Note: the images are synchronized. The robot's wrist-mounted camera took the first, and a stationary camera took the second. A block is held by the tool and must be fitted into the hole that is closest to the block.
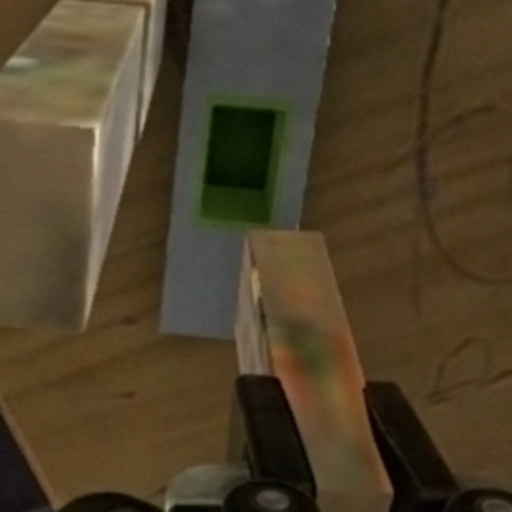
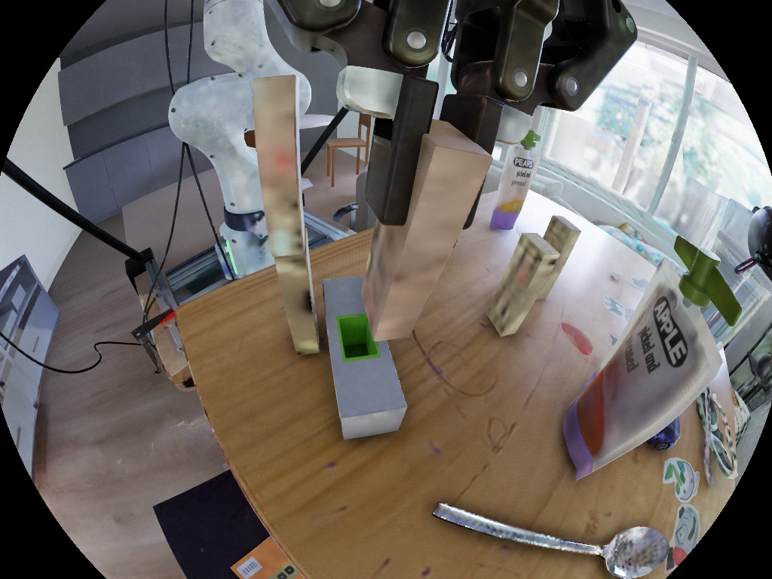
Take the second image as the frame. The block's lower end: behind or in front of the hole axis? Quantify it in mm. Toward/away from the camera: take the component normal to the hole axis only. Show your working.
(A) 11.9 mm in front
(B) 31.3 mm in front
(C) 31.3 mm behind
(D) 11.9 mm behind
The second image: leading end at (384, 314), hole at (357, 335)
The first image: leading end at (276, 282), hole at (241, 165)
Let g be the gap along the axis, d the offset away from the second image's camera, and s the offset to the right in the second image
s ≈ 11.7 mm
In the second image it looks 9.2 mm out along the axis: 0.62 g + 0.78 d - 0.05 s = 9.2
In the first image it looks 24.1 mm out along the axis: 0.29 g - 0.86 d + 0.42 s = 24.1
Solving: g = 30.8 mm, d = -11.9 mm
Answer: A
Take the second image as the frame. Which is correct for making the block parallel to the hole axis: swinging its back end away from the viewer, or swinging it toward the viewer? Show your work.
Leading end at (384, 314)
50 mm back along its center line: (417, 213)
If it were straight, that would be at (398, 200)
The difference has a component of 9.0 px toward the viewer
At about 1.39 px/mm, that's 9.0 / 1.39 = 6.5 mm
Its back end leans asin(6.5 / 50) = 7° that way, so its leading end points away from the viewer
Answer: away
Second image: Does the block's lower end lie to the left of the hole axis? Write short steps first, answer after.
Leading end at (384, 314), hole at (357, 335)
Gap along the axis ≈ 30.7 mm
Pushed straight in, it lands at (378, 356)
Its miss has a component of 23.0 px to the right
Scale that way ≈ 1.97 px/mm
Offset = 23.0 / 1.97 = 11.7 mm
Answer: no
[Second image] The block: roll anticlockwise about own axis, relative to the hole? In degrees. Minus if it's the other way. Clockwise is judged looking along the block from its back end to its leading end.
+2
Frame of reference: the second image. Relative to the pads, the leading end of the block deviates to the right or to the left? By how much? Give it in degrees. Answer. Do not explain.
right, 1 degree
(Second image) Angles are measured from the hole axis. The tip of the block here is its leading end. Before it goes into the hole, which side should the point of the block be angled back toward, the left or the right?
It should be angled back toward the right.
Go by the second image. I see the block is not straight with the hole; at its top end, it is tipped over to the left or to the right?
It is tipped to the right.
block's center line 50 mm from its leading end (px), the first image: (306, 443)
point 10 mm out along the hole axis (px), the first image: (242, 179)
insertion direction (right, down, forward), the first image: [0.09, -0.48, 0.87]
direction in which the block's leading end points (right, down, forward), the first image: [0.03, -0.61, 0.79]
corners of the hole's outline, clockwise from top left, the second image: (338, 318), (367, 315), (377, 354), (345, 358)
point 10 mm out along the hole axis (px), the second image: (357, 323)
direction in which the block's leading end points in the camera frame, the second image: [-0.19, 0.64, 0.74]
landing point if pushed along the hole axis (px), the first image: (269, 230)
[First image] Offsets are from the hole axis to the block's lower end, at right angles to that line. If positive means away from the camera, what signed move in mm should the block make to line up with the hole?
-16.0 mm
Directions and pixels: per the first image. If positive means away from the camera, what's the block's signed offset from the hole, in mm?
+16.0 mm
